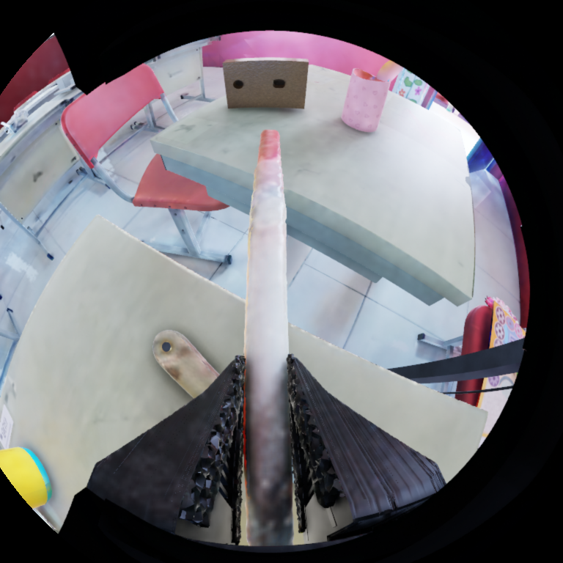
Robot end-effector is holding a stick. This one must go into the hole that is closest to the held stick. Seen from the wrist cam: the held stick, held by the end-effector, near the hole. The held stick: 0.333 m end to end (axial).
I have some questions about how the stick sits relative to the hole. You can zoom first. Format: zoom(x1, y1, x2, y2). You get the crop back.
zoom(190, 40, 350, 200)
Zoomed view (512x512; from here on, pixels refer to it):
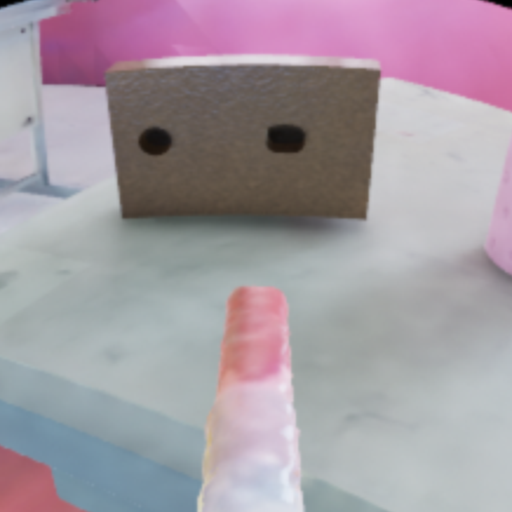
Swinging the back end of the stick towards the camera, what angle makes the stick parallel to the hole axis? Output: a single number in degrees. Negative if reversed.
-6.7
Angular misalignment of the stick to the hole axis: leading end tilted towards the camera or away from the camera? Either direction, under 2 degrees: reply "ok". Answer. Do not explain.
Away
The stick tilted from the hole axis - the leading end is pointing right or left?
Left
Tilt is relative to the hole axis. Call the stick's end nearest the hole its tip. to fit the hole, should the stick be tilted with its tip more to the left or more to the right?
right
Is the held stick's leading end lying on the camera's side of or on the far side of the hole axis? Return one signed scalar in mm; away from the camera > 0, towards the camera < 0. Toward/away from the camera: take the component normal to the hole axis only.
0
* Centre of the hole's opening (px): [284, 139]
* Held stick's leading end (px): [257, 307]
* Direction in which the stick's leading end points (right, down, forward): [-0.02, -0.87, 0.50]
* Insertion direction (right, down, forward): [0.04, -0.91, 0.40]
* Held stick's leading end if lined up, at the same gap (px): [257, 306]
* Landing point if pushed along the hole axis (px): [284, 139]
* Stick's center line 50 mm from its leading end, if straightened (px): [243, 398]
